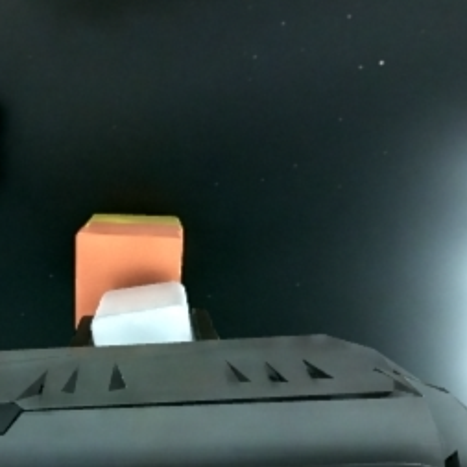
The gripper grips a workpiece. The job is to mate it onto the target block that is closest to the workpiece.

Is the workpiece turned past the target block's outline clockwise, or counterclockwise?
counterclockwise
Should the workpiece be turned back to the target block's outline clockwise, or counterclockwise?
clockwise
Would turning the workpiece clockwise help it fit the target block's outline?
Yes.
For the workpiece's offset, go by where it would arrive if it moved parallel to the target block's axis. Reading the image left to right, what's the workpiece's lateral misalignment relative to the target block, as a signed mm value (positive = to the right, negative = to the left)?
+7.8 mm
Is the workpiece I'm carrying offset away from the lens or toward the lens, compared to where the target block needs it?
It's offset away from the lens.
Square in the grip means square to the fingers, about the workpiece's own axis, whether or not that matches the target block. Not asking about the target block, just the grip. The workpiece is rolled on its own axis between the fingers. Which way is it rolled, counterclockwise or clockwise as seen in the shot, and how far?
Counterclockwise, 5.1°
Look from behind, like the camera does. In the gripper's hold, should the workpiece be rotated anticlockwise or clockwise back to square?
It should be rotated clockwise by 5.1 degrees.
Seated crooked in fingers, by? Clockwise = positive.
-5.1°
